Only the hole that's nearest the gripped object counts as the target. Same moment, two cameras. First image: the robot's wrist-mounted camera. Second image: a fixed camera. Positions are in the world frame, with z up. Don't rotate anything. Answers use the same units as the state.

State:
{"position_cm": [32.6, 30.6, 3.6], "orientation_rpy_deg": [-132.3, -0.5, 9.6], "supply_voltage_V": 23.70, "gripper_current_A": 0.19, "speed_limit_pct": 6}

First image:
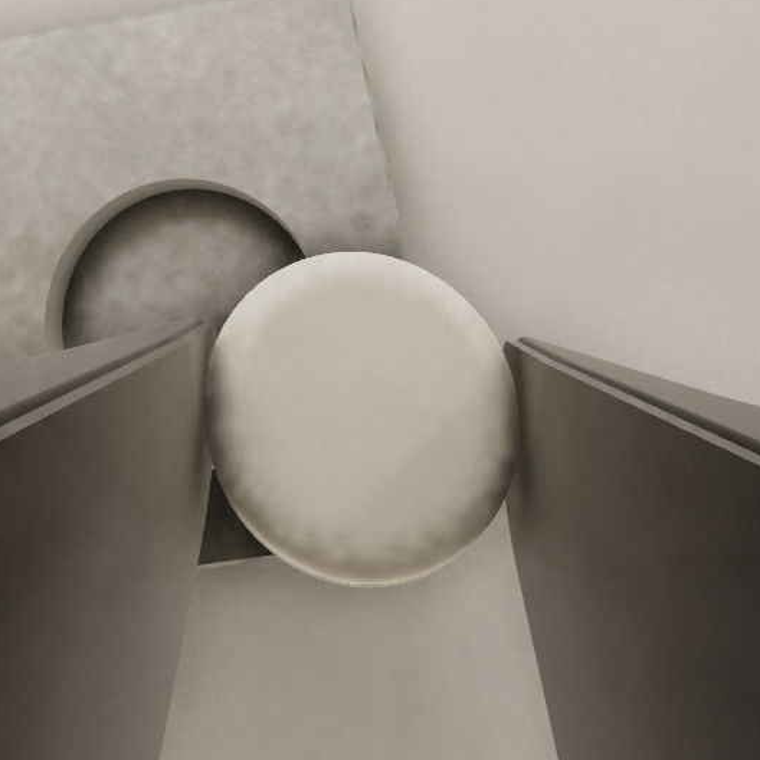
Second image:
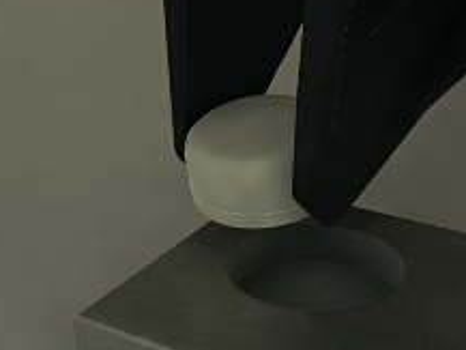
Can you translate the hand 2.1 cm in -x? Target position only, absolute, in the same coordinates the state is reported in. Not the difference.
[30.5, 30.6, 3.6]
